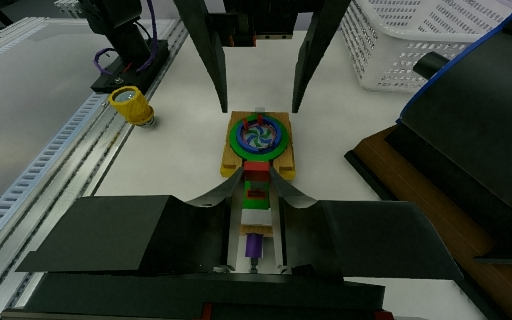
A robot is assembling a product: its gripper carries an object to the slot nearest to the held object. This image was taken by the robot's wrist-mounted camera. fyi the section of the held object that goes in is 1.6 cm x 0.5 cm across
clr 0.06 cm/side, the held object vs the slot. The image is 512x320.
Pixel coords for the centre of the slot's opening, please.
[256, 194]
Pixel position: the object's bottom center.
[257, 190]
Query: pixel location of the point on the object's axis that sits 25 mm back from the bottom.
[257, 180]
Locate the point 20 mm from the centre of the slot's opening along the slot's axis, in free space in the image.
[256, 187]
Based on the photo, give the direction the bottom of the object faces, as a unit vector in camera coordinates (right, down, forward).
[0.03, 0.56, 0.83]
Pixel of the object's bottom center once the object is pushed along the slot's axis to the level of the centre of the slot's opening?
[257, 192]
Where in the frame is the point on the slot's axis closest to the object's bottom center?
[256, 192]
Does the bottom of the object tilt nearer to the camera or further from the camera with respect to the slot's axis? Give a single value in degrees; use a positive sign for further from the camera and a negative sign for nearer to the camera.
-3
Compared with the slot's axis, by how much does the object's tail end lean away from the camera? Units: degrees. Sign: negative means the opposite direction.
3
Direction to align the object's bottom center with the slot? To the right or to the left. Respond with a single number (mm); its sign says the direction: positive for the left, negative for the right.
1.9
